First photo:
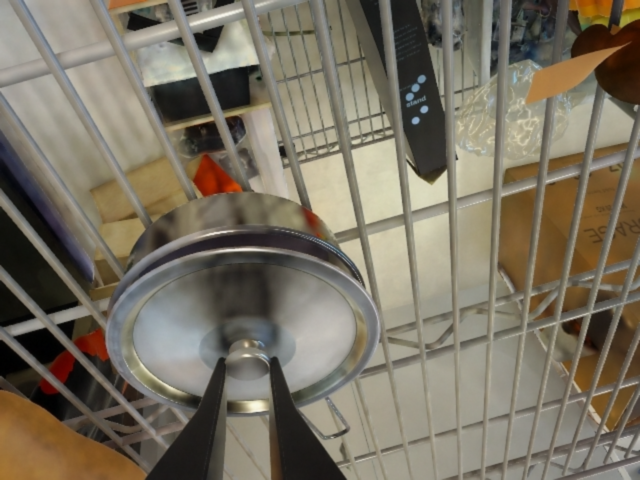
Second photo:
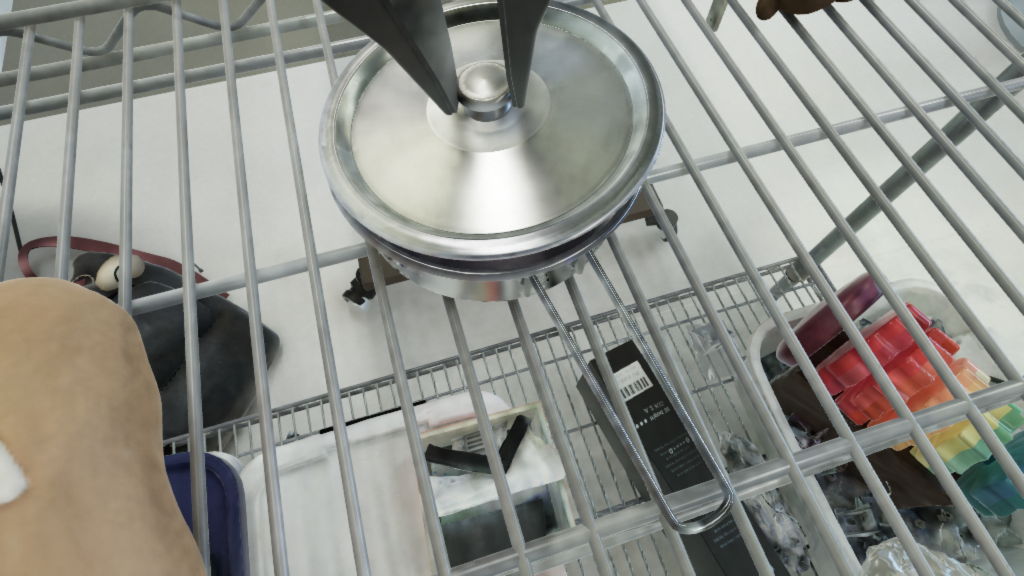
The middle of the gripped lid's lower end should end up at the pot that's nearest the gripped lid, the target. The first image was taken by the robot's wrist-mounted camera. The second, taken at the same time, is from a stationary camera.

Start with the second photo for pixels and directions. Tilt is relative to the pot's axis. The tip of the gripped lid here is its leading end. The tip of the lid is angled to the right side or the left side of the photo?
It is angled to the right side.
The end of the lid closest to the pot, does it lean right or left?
It leans right.
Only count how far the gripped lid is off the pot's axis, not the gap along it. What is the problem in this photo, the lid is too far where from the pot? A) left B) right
B
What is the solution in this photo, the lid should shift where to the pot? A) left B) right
A
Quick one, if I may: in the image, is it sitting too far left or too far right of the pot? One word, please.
right
